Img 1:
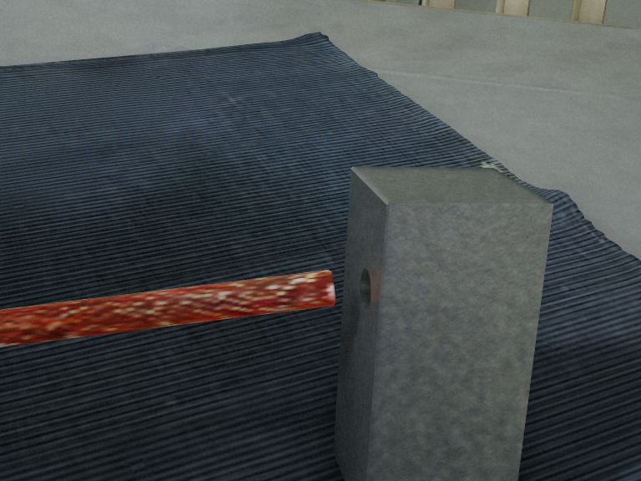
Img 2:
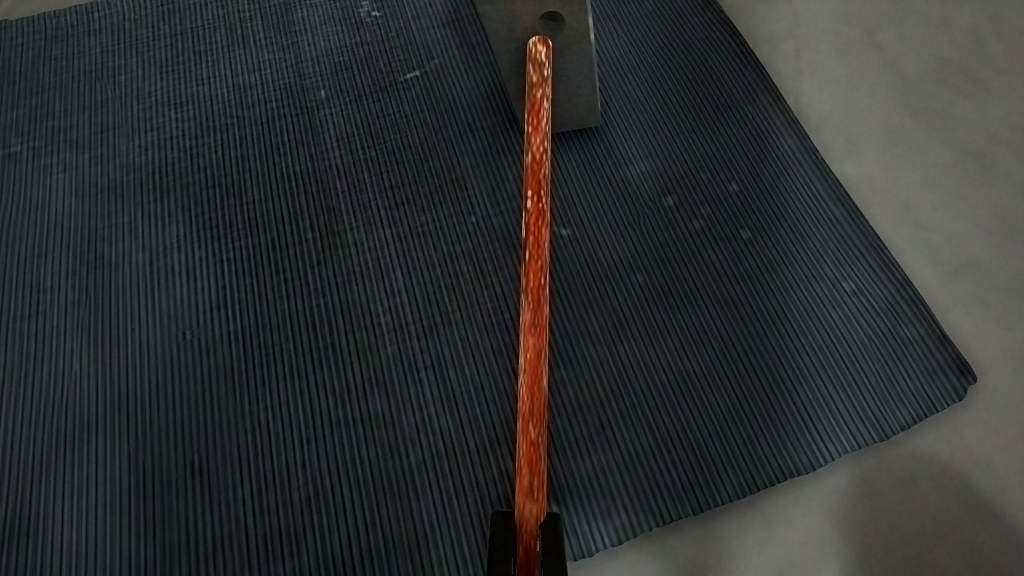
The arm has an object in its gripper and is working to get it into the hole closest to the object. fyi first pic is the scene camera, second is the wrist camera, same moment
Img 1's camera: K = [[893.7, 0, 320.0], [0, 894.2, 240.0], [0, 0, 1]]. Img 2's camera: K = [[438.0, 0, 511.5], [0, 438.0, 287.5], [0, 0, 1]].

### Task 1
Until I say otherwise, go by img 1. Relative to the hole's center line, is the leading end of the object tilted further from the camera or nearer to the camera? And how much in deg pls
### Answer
nearer, 5°
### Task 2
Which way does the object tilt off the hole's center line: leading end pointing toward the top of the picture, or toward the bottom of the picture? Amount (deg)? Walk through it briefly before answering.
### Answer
Leading end at (332, 287)
50 mm back along its center line: (120, 313)
If it were straight, that would be at (117, 290)
The difference has a component of 23.0 px toward the bottom of the picture
At about 4.36 px/mm, that's 23.0 / 4.36 = 5.3 mm
Its rear end leans asin(5.3 / 50) = 6° that way, so its leading end points toward the top of the picture
Final answer: up, 6°
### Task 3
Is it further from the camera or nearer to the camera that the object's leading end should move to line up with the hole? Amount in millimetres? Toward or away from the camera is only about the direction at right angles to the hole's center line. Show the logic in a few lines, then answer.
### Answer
Img 1: leading end at (332, 287), hole at (365, 290)
Img 2: leading end at (539, 44), hole at (550, 24)
Let g be the gap along the axis, d the offset away from img 1's camera, and s the offset downward in img 1
s ≈ -0.7 mm
In img 1 it looks 7.8 mm out along the axis: 0.97 g + 0.24 d = 7.8
In img 2 it looks -4.1 mm across the axis (right is positive): -0.87 d + 0.5 s = -4.1
Solving: g = 7.0 mm, d = 4.3 mm
Final answer: nearer, 4.3 mm
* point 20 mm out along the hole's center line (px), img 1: (281, 291)
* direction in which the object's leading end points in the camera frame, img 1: [0.99, -0.12, 0.10]
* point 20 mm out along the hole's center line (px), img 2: (551, 68)
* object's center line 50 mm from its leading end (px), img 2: (536, 176)
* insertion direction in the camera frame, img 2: [0.02, -0.94, 0.34]
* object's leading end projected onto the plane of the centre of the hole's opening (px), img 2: (539, 29)
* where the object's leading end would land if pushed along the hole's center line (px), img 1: (361, 287)
